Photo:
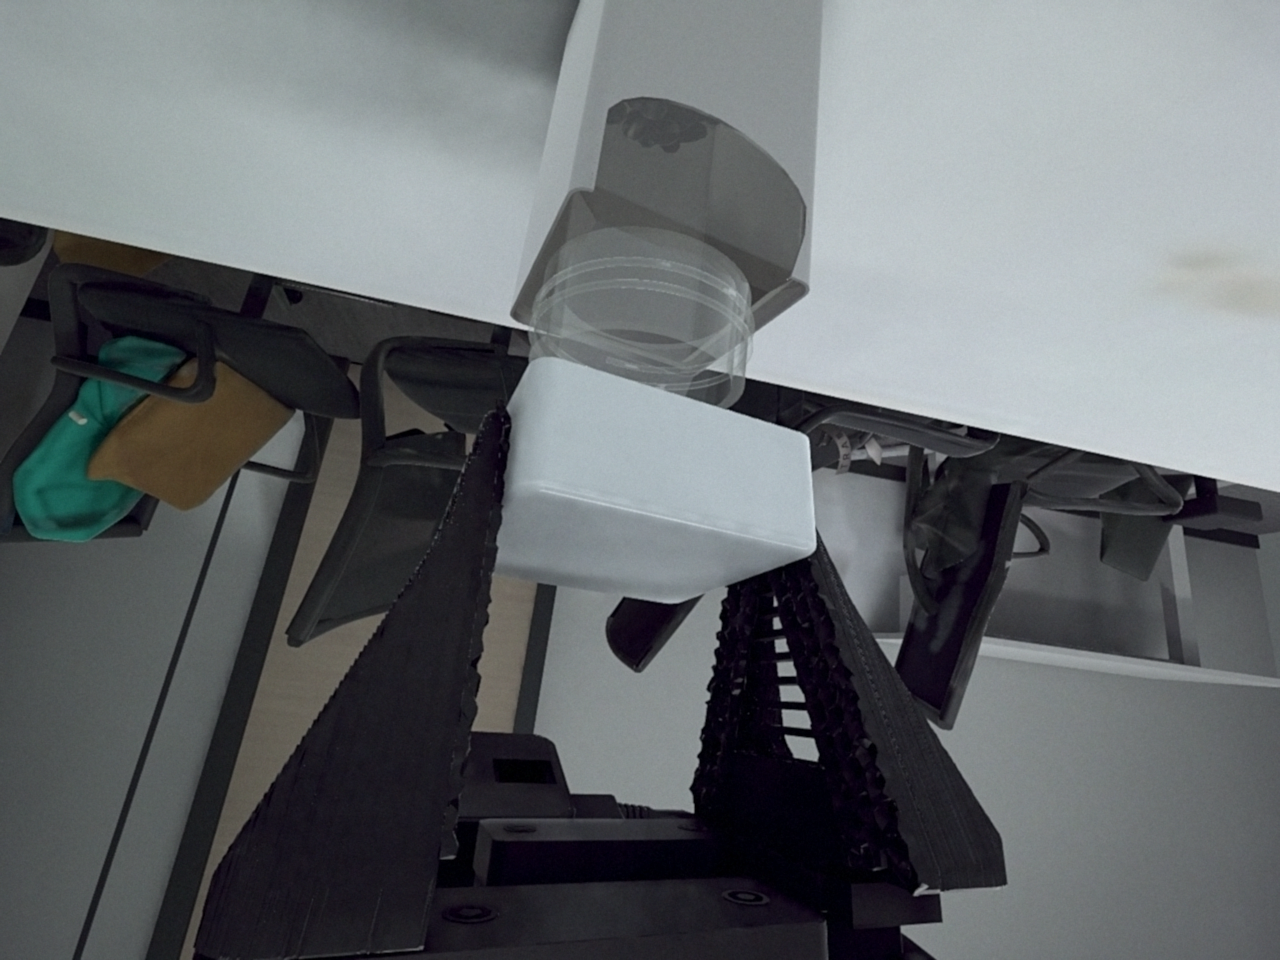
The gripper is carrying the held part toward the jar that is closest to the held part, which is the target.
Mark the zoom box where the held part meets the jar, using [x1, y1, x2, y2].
[350, 150, 920, 720]
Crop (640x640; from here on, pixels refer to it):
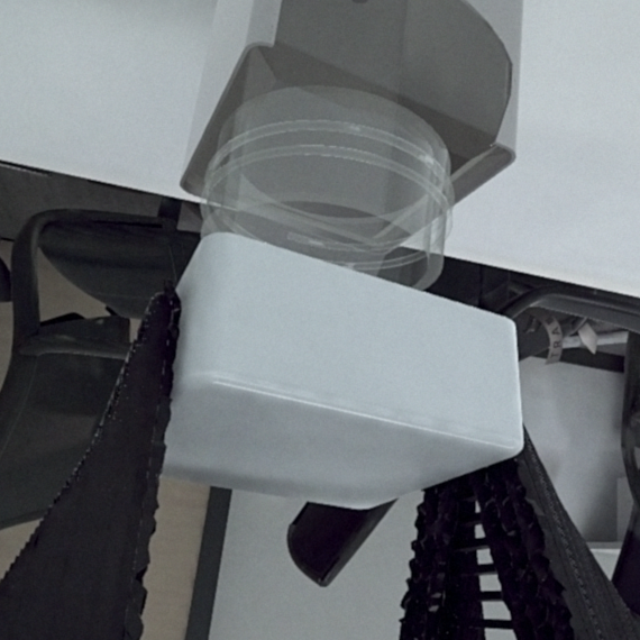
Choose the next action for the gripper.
Swing the held part's rear end 3° to the left and 8° further from the camera, pivoting on its leading end. Move the held part 3.3 mm further from the camera. Then guide it straight on.
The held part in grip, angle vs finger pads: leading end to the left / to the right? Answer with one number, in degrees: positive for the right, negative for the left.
+1
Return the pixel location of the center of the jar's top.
(321,258)
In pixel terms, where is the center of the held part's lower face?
(310,346)
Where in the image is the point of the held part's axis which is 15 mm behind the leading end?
(305,416)
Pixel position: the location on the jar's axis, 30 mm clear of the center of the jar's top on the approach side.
(303,391)
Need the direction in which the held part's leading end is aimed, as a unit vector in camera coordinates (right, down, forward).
[0.05, -0.91, 0.41]
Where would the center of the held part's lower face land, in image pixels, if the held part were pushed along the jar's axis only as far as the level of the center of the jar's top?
(323,251)
